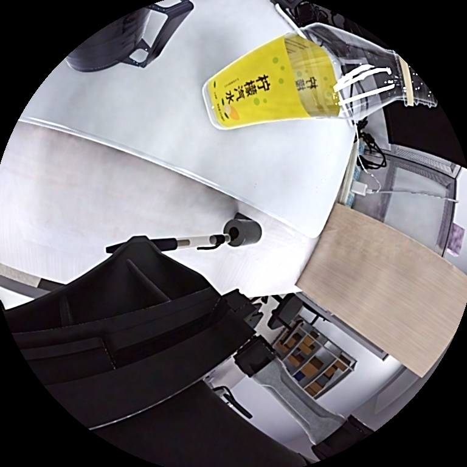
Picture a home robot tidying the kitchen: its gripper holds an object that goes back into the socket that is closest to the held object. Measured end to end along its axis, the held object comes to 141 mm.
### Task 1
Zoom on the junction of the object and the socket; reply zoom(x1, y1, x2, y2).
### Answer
zoom(170, 180, 270, 280)
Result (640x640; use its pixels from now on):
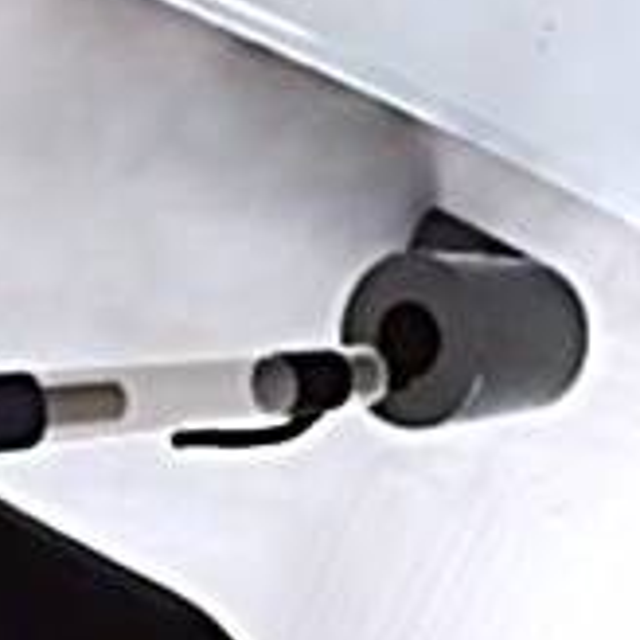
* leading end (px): [398, 372]
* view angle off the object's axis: 38 degrees
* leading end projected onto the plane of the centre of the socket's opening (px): [400, 372]
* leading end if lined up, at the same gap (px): [406, 341]

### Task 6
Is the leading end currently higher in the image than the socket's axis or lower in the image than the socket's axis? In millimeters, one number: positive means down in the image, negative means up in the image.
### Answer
+5.7
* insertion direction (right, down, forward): [0.59, -0.03, 0.81]
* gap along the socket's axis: 0.5 mm
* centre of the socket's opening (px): [407, 341]
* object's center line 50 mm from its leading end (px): [200, 391]
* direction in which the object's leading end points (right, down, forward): [0.60, -0.04, 0.80]
